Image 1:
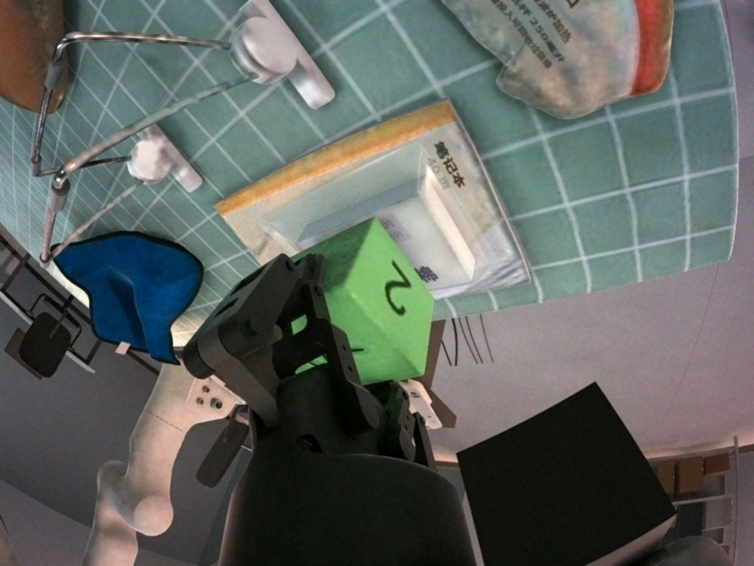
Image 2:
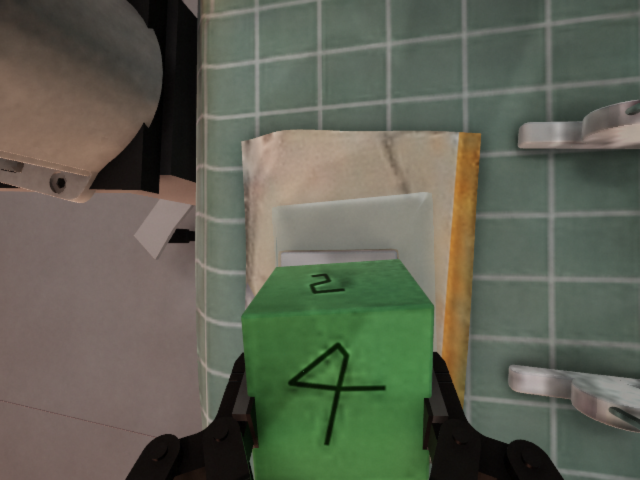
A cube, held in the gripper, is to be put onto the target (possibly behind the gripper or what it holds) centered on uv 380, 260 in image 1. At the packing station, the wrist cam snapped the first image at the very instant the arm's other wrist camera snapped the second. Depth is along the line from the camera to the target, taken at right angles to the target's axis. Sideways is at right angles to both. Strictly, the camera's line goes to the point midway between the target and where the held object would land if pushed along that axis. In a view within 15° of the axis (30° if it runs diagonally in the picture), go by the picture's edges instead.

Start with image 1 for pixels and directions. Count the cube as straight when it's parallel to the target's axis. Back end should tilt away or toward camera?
away
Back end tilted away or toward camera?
toward
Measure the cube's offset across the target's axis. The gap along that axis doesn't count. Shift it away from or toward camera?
Toward
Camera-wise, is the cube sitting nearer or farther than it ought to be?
farther
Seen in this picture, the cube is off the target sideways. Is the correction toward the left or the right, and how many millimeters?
Toward the right, 8.7 mm
